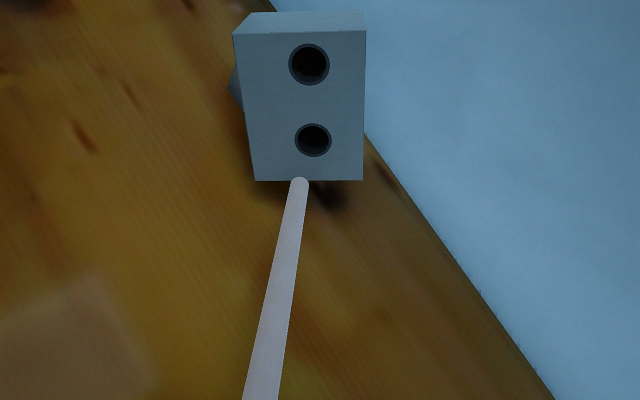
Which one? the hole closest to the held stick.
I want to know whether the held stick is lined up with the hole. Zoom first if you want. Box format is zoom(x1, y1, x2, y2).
zoom(250, 110, 380, 240)
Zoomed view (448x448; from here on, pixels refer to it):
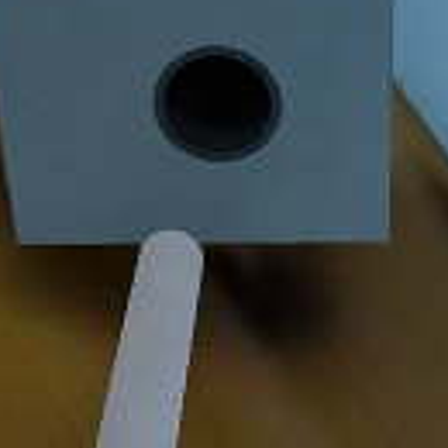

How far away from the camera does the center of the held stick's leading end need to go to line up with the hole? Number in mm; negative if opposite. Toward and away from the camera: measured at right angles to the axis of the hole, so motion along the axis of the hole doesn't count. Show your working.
Leading end at (171, 256), hole at (217, 105)
Gap along the axis ≈ 20.1 mm
Pushed straight in, it lands at (186, 168)
Its miss has a component of 67.2 px away from the camera
Scale that way ≈ 7.15 px/mm
Offset = 67.2 / 7.15 = 9.4 mm
=> -9.4

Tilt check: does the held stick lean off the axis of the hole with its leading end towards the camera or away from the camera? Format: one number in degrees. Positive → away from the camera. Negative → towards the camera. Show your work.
If it were straight, the held stick would be seen about 34° from end-on
It's seen about 30° from end-on
Its tail end leans 34 - 30 = 4° towards the camera, so its leading end points away from the camera
=> 4

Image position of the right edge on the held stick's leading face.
(203, 261)

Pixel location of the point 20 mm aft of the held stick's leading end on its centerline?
(153, 352)

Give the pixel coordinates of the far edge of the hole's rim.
(209, 152)

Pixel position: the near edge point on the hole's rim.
(225, 56)

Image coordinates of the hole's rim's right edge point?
(270, 114)

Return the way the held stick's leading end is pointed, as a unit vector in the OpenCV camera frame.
[0.05, -0.53, 0.85]

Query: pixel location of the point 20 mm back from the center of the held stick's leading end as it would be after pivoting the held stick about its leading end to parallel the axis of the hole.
(153, 362)
